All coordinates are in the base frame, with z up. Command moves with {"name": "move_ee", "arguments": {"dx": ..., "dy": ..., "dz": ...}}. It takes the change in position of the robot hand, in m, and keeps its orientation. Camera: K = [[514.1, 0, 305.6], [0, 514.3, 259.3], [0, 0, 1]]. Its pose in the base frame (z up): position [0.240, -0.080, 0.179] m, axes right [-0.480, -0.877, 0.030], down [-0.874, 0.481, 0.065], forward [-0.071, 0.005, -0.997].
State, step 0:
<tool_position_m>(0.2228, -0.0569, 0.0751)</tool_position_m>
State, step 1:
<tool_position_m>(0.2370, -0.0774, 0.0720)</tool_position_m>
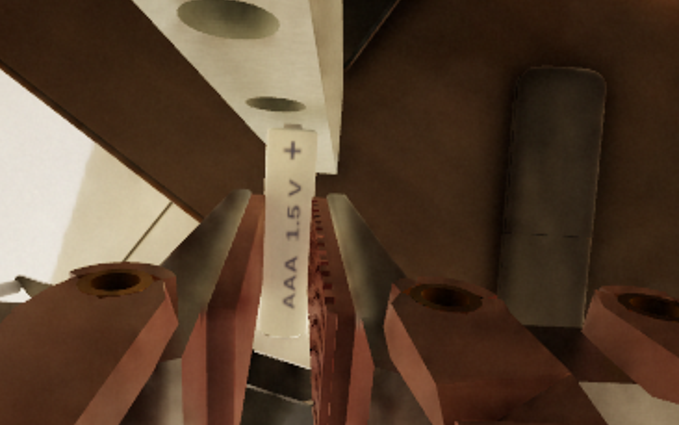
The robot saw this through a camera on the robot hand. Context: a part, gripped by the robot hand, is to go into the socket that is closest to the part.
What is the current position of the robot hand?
(0.2370, -0.0774, 0.0720)

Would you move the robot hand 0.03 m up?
{"name": "move_ee", "arguments": {"dx": 0.0000, "dy": 0.0000, "dz": 0.0300}}
